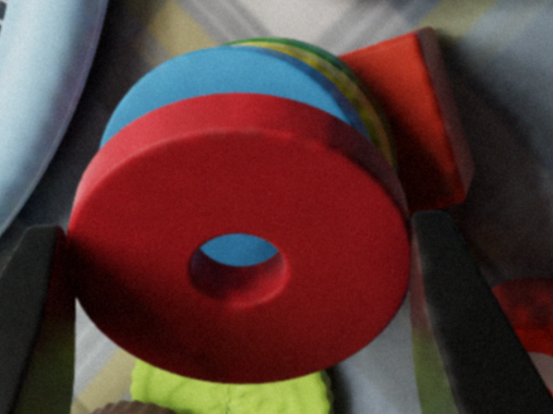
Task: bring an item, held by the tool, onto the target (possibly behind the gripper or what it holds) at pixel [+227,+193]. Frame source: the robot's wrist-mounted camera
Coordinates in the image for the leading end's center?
(239, 230)

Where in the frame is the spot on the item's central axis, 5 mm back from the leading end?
(239, 256)

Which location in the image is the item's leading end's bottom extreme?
(240, 344)

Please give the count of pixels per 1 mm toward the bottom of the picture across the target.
6.5

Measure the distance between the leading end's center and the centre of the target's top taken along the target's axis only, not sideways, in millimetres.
19

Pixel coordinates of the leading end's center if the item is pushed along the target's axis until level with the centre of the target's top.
(274, 201)

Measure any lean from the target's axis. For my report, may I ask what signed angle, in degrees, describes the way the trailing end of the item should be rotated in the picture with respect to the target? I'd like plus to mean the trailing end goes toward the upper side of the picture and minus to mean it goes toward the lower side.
+26.7°

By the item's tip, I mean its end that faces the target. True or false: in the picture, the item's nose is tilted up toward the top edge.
True

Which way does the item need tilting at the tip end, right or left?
Right

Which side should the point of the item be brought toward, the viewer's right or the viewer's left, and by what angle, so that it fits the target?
The viewer's right, 13.5°

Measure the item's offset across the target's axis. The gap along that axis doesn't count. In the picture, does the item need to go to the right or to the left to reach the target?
It needs to go to the left.

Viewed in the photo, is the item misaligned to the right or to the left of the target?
Right

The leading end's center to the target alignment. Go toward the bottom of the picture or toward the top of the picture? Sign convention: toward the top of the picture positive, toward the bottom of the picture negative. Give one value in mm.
1

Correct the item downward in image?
No
